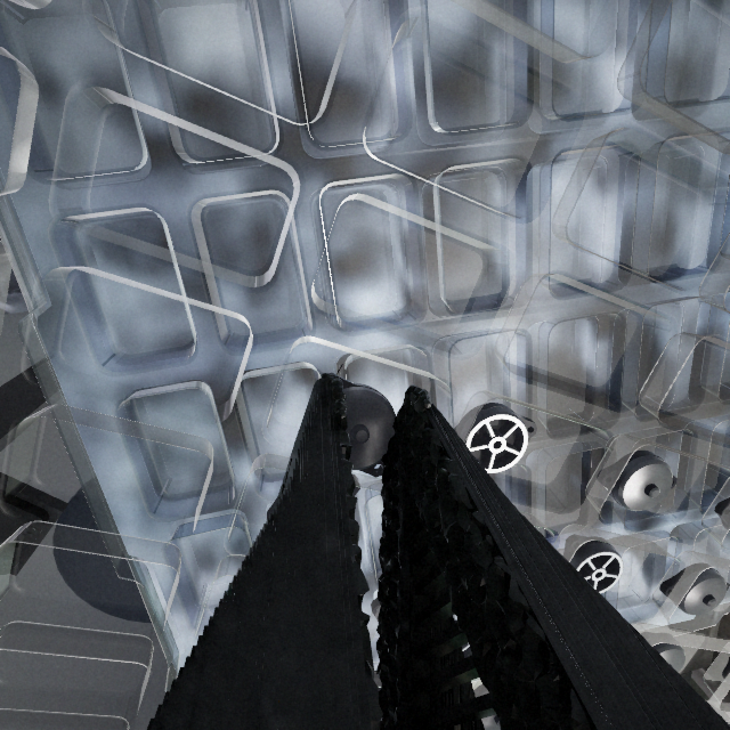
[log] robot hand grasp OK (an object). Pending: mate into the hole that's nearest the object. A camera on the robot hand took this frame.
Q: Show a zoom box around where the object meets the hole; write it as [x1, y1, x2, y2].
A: [100, 210, 450, 560]
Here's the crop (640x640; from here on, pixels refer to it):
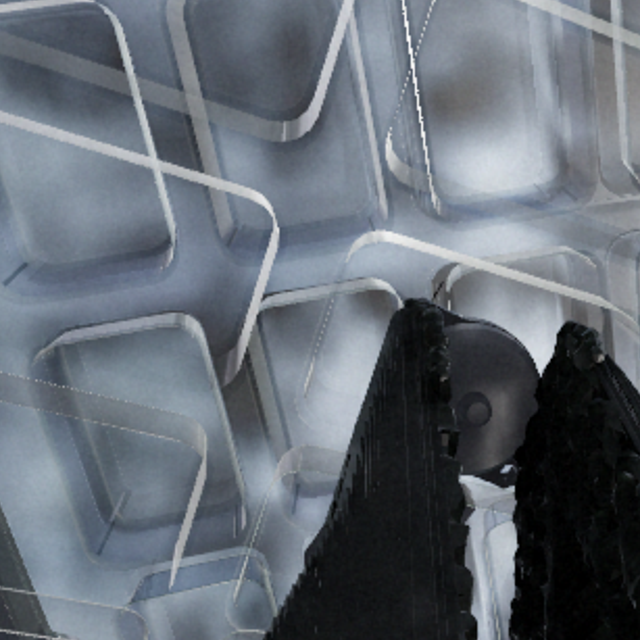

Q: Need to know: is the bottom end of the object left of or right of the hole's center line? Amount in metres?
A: 0.0029 m left

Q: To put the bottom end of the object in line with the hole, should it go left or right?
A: right

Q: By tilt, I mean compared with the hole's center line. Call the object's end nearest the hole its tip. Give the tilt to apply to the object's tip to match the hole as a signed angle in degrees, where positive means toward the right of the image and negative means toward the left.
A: +6.2°

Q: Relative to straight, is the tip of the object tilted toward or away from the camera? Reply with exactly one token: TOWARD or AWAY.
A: AWAY

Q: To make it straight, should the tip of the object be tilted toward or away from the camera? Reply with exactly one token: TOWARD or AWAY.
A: TOWARD
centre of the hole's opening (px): [478, 371]
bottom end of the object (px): [462, 391]
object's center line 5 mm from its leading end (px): [470, 403]
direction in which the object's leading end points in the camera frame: [-0.23, -0.16, 0.96]
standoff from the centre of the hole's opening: 0.0045 m
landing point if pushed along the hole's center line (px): [456, 375]
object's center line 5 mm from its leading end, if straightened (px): [468, 410]
